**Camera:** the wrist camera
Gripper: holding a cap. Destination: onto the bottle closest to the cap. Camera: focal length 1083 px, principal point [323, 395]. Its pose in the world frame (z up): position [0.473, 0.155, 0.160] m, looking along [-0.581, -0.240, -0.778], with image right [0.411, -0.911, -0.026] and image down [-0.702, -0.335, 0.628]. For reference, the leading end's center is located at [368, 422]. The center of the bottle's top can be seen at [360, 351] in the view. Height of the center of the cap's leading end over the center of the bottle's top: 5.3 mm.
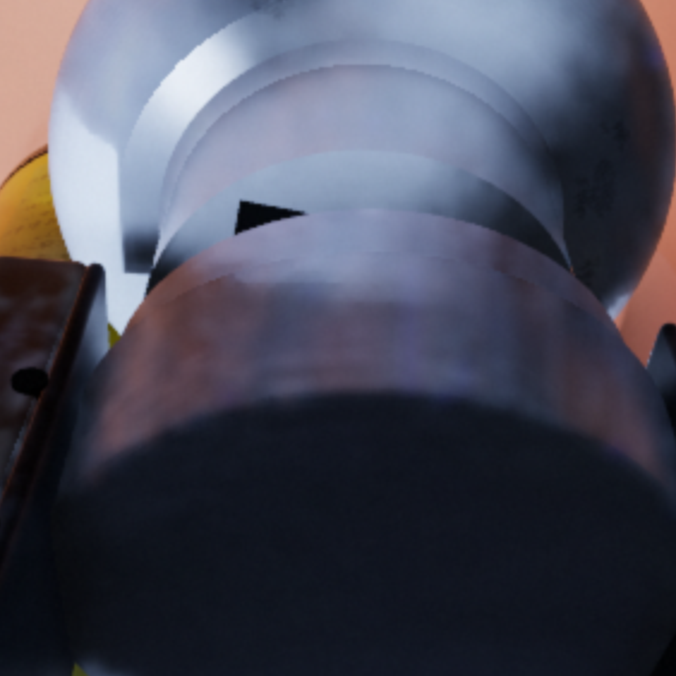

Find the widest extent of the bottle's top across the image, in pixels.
446 px
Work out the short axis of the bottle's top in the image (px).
359 px
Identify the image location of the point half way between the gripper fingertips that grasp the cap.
[366, 401]
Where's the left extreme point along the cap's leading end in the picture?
[112, 420]
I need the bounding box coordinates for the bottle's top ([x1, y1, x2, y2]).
[139, 148, 584, 509]
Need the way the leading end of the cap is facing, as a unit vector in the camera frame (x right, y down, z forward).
[0.04, -0.71, 0.70]
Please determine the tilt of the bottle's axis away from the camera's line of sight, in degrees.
36.6°
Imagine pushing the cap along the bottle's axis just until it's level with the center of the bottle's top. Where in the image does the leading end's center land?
[368, 375]
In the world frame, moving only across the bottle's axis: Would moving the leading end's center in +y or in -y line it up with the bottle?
+y
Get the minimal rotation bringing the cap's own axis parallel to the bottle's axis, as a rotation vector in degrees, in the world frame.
[-2, 6, 0]
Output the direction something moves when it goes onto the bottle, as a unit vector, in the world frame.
[0.00, 0.00, -1.00]
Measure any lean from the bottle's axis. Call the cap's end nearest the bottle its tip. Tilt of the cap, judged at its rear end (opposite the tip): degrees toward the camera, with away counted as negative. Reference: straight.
-6.6°
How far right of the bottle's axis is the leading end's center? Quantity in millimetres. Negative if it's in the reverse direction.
1
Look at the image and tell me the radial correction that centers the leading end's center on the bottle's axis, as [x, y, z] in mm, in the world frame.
[1.7, 1.5, 0.0]
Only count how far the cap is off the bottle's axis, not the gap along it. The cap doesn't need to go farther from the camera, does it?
No, it doesn't.
